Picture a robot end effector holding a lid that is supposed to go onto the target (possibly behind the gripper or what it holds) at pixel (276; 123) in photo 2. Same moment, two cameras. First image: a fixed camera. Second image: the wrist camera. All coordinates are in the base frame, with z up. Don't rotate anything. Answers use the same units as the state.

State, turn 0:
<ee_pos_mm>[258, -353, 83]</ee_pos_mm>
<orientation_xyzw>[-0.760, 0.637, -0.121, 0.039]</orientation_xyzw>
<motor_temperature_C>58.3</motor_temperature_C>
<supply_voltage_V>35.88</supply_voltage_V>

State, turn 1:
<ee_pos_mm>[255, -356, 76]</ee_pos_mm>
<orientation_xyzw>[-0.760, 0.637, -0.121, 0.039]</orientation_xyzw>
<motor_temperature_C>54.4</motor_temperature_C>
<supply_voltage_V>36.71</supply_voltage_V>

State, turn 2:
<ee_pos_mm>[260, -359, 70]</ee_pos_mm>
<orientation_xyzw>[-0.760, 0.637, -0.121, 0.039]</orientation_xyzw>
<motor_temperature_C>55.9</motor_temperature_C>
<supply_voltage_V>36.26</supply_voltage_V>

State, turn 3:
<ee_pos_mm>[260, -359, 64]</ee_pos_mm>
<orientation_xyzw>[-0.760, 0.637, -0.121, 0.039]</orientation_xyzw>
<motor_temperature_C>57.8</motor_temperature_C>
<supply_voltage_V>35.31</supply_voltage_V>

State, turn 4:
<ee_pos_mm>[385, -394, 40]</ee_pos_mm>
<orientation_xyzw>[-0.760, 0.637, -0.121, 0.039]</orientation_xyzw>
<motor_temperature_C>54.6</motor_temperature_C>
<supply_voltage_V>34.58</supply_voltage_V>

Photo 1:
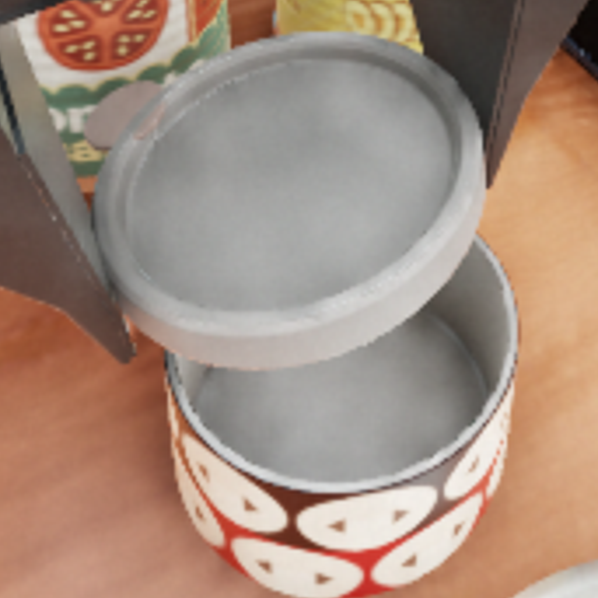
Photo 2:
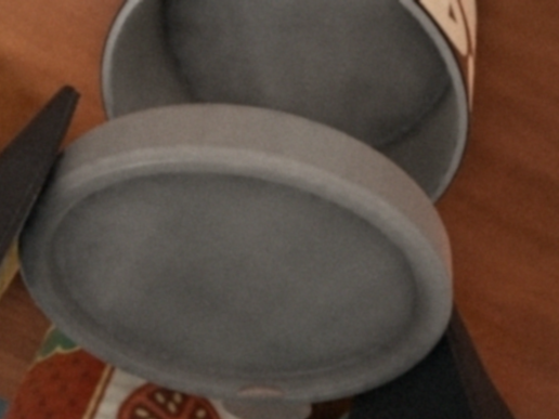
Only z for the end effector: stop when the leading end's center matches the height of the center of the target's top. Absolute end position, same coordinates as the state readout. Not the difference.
[385, -394, 19]
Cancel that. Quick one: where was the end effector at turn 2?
[260, -359, 70]
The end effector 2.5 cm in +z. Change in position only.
[0, 0, 25]
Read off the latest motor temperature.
54.6 C
